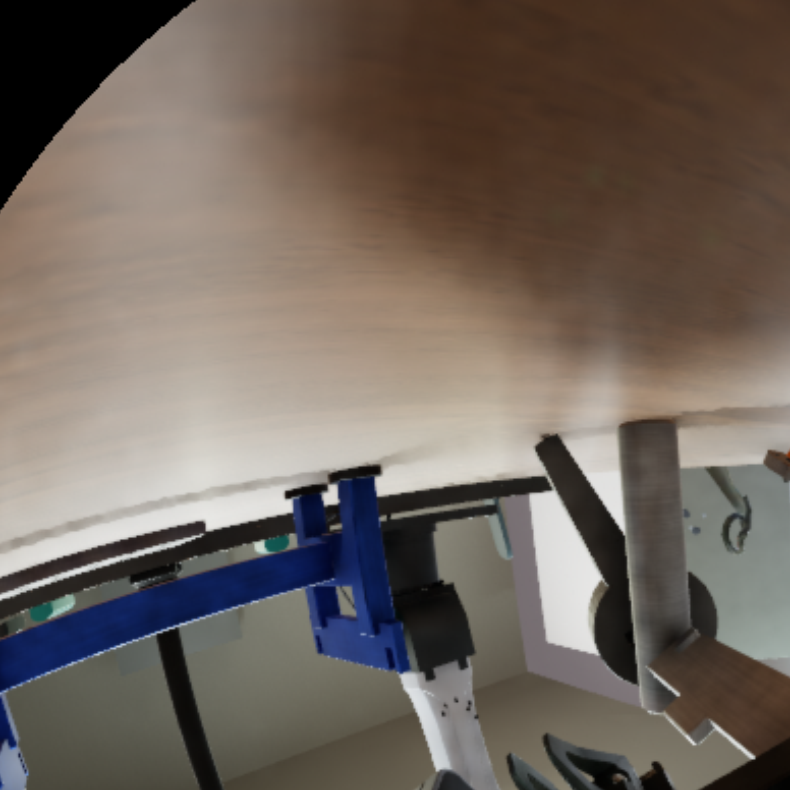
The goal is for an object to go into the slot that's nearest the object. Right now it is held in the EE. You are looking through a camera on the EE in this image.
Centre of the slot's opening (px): [657, 627]
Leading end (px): [673, 651]
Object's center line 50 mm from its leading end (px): [737, 694]
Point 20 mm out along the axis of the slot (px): [670, 640]
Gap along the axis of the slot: 28 mm
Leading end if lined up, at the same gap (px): [675, 646]
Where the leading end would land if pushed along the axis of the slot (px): [655, 632]
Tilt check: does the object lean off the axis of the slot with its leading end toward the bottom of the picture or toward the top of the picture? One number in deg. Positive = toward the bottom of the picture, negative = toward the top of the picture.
3
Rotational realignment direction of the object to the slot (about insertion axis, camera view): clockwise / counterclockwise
clockwise
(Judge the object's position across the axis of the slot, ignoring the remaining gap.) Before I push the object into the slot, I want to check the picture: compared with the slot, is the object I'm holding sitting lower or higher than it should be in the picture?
lower
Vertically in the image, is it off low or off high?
Low
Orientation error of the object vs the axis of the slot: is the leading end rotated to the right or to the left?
Left
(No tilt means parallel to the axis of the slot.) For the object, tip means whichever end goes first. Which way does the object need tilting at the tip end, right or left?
Right
